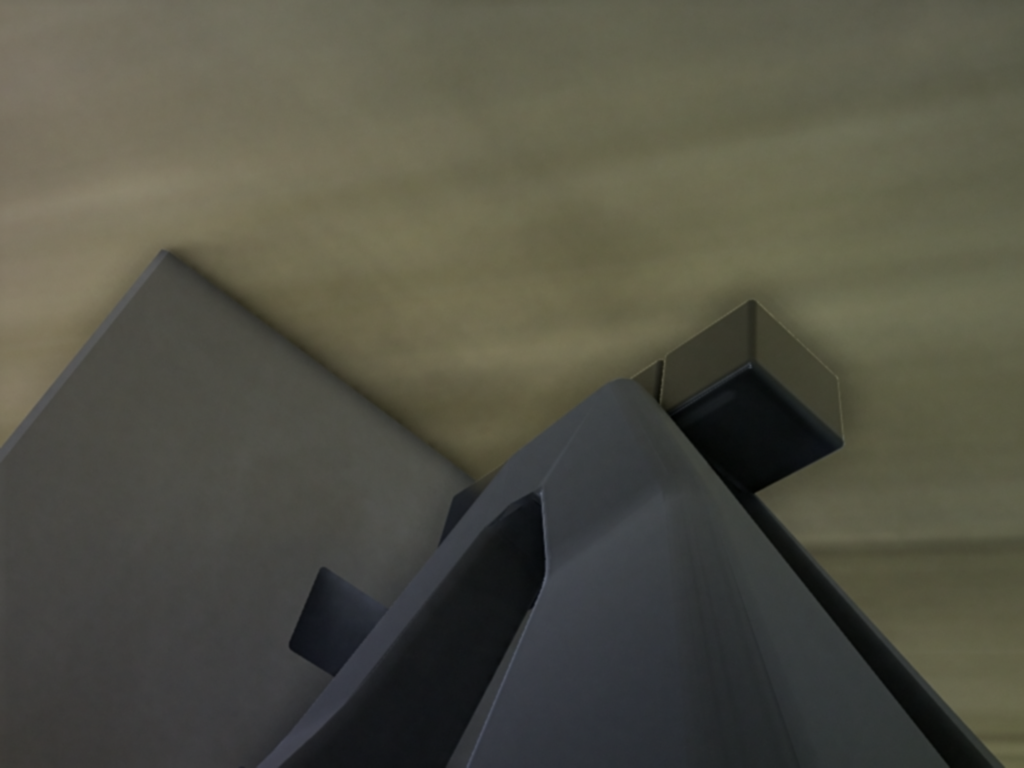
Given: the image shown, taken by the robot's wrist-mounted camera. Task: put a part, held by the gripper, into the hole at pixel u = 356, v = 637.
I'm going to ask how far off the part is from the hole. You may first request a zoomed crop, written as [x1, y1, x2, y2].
[190, 138, 820, 768]
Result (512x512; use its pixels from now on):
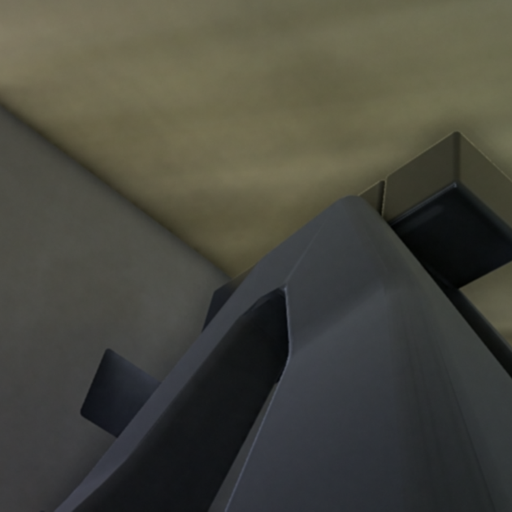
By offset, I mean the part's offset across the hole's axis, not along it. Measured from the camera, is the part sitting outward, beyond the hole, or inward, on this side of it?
Outward
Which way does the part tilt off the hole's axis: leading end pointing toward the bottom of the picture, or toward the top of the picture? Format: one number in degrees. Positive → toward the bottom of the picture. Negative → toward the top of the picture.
0
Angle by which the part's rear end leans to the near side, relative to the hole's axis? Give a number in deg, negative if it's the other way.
0
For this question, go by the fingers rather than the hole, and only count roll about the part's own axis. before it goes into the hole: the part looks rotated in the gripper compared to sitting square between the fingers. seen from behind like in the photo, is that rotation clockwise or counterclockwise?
counterclockwise
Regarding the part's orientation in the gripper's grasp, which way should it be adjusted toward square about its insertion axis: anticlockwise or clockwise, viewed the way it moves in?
Clockwise
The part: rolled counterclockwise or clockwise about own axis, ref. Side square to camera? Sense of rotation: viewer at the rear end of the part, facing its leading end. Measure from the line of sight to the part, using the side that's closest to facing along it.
Counterclockwise
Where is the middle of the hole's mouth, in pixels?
(135, 406)
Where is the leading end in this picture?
(239, 339)
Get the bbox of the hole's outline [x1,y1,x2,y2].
[78, 346, 185, 467]
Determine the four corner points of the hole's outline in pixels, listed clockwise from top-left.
(106, 346), (185, 398), (164, 467), (78, 414)
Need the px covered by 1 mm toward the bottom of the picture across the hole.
8.5
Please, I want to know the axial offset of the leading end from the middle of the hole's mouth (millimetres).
8.6
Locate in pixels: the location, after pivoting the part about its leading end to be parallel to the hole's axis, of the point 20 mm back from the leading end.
(355, 271)
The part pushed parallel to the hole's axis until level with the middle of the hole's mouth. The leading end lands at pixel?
(197, 364)
